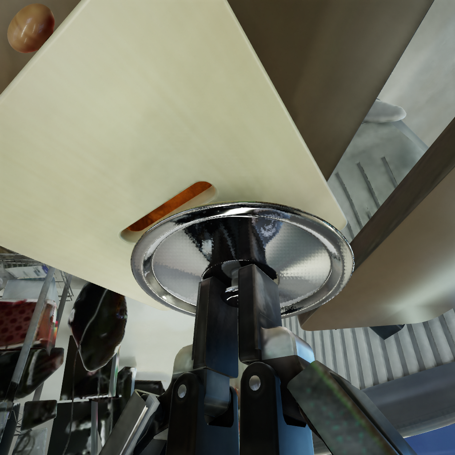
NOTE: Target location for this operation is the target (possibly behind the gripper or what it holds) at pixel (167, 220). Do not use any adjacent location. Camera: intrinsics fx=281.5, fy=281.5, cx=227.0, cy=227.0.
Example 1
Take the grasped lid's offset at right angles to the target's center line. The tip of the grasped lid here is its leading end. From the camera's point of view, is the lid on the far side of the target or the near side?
The far side
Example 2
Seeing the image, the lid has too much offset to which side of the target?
The right
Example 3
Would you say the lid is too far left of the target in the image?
No
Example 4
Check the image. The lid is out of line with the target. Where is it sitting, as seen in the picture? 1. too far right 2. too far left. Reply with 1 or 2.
1
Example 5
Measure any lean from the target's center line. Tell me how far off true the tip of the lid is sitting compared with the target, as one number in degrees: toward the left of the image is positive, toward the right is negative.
-9°
